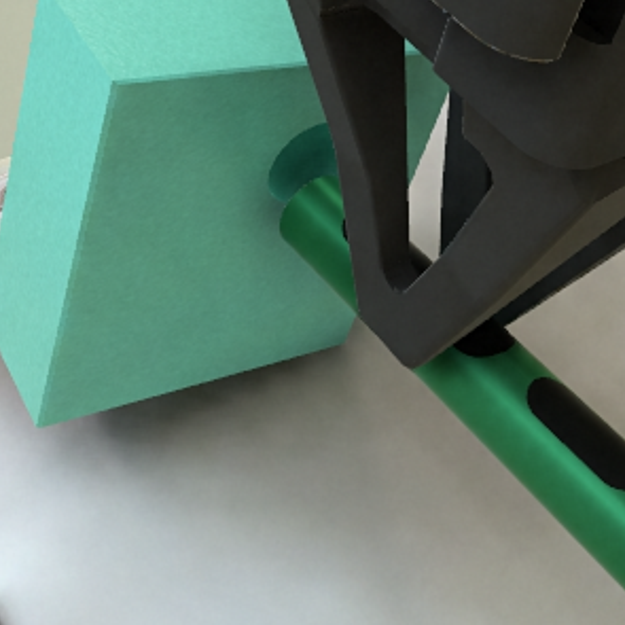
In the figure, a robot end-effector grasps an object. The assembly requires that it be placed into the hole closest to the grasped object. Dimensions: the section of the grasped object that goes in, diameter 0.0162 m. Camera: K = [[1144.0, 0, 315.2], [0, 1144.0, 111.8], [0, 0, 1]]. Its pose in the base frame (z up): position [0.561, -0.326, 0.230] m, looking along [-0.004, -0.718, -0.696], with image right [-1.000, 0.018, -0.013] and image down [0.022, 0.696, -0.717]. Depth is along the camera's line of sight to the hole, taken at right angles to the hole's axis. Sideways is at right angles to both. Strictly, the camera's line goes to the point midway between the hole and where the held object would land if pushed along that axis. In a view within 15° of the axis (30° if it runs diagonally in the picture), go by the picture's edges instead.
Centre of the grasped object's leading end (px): x=311, y=208
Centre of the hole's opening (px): x=312, y=163
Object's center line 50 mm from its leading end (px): x=492, y=384
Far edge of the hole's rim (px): x=330, y=186
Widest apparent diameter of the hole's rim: 102 px
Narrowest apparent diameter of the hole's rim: 61 px
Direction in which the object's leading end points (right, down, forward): [-0.59, -0.52, 0.62]
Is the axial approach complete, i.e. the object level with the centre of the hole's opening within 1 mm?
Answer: No
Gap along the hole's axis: 4.7 mm
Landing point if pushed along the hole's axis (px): x=299, y=192
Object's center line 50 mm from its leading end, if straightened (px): x=469, y=405
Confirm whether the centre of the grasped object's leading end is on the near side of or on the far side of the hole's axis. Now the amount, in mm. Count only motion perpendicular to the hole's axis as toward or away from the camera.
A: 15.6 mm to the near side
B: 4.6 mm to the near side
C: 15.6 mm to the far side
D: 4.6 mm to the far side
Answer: D
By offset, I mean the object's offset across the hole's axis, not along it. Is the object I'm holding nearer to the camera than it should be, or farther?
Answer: It's farther than it should be.
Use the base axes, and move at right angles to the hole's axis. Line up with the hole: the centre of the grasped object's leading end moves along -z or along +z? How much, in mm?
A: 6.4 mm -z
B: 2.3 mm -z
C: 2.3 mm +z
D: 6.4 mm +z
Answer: D
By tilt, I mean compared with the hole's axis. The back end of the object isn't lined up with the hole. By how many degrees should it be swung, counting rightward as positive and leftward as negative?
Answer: -6°
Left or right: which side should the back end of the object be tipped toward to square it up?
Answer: Left
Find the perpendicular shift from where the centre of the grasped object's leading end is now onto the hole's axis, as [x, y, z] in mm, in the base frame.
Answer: [-2.7, -1.5, 6.4]
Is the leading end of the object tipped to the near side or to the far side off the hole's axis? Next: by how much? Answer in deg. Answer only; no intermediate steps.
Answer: 0°
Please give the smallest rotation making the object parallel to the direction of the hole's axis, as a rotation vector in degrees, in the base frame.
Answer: [-2, -1, -5]
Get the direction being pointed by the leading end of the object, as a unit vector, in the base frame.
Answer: [0.58, -0.82, -0.05]
